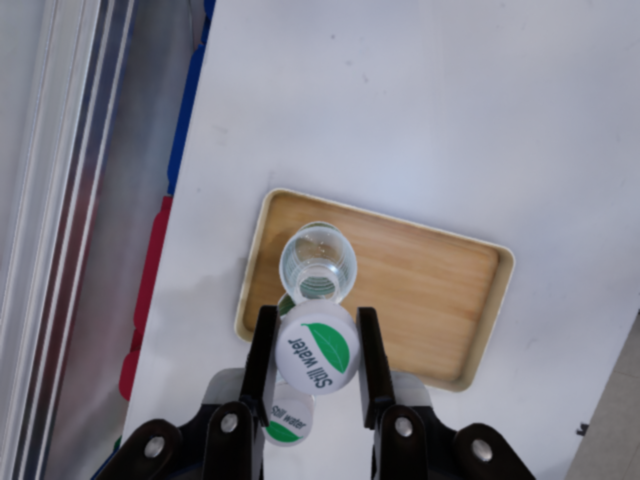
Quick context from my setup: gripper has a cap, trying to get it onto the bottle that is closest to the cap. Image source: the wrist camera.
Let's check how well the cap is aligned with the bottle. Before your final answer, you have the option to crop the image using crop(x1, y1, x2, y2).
crop(220, 240, 390, 410)
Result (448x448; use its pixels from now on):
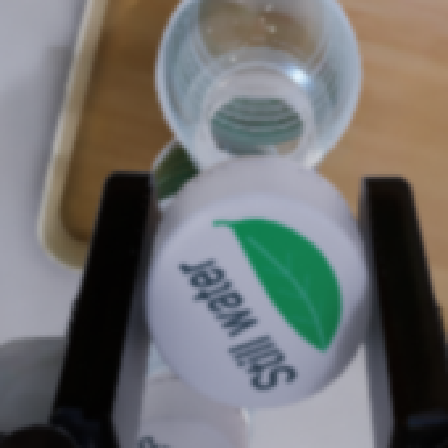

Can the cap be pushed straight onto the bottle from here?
Not yet. Shift the cap 1 mm left and 6 mm towards the camera. Then guide it straight on.
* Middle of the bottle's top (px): (256, 145)
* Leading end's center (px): (258, 255)
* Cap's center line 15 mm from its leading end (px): (257, 304)
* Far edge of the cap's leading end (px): (255, 353)
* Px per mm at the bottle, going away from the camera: 4.7
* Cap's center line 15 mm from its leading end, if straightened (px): (257, 306)
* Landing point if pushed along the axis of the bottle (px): (260, 172)
